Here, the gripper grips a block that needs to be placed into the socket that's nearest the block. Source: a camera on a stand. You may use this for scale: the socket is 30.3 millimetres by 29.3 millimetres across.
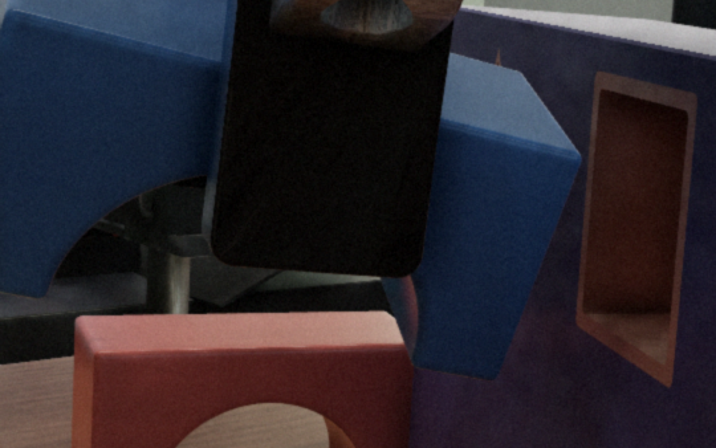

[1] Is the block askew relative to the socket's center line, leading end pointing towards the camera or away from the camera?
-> away
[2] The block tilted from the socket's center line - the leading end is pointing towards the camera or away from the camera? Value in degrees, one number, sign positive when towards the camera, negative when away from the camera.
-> -3
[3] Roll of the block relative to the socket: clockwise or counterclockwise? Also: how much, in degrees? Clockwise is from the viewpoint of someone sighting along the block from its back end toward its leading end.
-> 15° clockwise
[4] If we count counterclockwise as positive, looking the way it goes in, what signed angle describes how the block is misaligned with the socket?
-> -15°
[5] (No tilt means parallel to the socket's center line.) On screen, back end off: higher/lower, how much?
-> Higher, 11°
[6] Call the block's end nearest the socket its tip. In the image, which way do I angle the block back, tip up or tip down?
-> Tip up
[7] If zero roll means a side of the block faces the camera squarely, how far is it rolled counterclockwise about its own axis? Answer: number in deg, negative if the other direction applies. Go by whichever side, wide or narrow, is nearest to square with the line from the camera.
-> -21
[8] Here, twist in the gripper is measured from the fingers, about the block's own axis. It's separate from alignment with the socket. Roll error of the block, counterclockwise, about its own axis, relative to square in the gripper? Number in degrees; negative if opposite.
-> -12
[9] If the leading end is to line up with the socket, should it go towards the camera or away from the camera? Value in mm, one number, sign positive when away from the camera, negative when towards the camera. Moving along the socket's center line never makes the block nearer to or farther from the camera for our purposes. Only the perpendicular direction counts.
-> 0.0
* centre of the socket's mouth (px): (631, 219)
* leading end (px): (511, 221)
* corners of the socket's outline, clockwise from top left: (599, 86), (688, 111), (665, 368), (581, 311)
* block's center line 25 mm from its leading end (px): (308, 174)
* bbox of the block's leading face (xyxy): [447, 69, 586, 386]
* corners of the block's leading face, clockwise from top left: (523, 69), (586, 157), (497, 386), (447, 276)
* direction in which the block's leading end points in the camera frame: [0.87, 0.22, 0.44]
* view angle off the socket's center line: 68°
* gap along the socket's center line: 15.5 mm
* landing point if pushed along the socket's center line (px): (630, 224)
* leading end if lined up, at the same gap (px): (511, 217)
